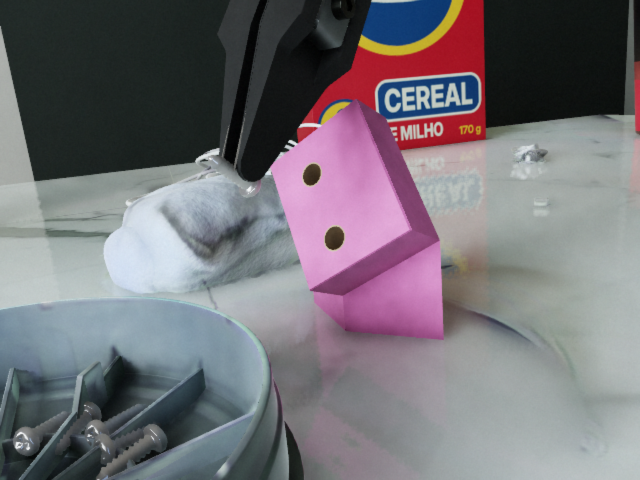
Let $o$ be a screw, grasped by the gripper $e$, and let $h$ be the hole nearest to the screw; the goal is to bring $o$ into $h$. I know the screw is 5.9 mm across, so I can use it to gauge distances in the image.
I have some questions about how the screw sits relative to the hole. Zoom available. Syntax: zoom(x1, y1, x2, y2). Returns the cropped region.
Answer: zoom(170, 80, 420, 330)
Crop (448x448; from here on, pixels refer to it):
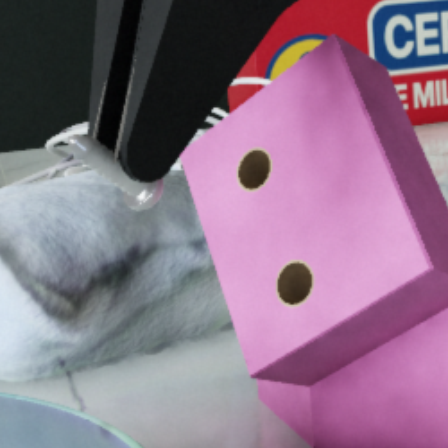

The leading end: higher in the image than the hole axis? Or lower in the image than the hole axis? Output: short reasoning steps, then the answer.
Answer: Leading end at (150, 193), hole at (294, 283)
Gap along the axis ≈ 34.5 mm
Pushed straight in, it lands at (301, 245)
Its miss has a component of 38.7 px toward the top of the picture
Scale that way ≈ 6.31 px/mm
Offset = 38.7 / 6.31 = 6.1 mm
So: higher

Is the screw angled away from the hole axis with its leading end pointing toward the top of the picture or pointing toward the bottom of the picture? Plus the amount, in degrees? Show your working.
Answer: Leading end at (150, 193)
10 mm back along its center line: (99, 158)
If it were straight, that would be at (94, 174)
The difference has a component of 17.3 px toward the top of the picture
At about 8.04 px/mm, that's 17.3 / 8.04 = 2.2 mm
Its rear end leans asin(2.2 / 10) = 13° that way, so its leading end points toward the bottom of the picture
So: 13° down
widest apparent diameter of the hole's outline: 43 px
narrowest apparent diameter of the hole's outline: 34 px
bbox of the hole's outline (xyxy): [277, 262, 312, 304]
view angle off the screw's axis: 50°
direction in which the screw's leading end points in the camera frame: [0.55, 0.37, 0.75]
